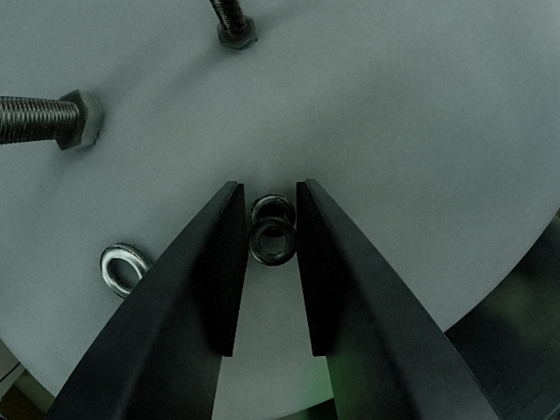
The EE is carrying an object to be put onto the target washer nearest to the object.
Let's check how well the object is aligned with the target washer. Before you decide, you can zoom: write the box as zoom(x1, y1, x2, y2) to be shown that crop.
zoom(220, 160, 330, 270)
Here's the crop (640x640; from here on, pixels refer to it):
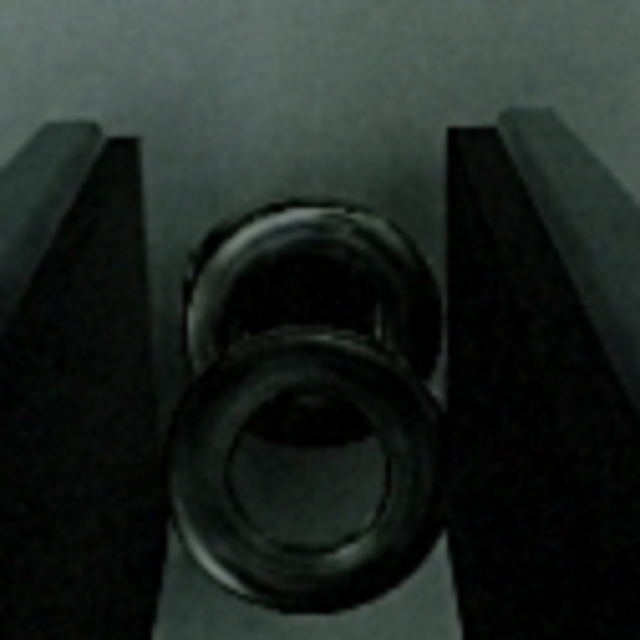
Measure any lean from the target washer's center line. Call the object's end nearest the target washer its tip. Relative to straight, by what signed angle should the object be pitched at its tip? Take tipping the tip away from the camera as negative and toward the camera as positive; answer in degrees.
+10°
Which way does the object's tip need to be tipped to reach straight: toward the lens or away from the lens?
Toward the lens, by 10°.
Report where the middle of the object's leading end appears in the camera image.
(309, 469)
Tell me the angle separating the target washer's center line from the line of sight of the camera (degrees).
17 degrees
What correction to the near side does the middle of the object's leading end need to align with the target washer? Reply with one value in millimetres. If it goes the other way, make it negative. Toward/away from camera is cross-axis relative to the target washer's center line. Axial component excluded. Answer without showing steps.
6.3
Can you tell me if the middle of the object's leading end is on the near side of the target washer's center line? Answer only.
No
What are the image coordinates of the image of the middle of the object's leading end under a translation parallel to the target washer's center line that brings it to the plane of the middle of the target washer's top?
(312, 408)
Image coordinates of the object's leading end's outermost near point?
(317, 325)
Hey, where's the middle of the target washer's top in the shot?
(312, 328)
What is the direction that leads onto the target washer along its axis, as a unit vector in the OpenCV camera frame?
[-0.01, -0.26, 0.96]
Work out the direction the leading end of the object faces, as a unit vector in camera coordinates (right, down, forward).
[-0.02, -0.09, 1.00]
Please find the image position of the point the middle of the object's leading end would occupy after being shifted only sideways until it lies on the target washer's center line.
(309, 382)
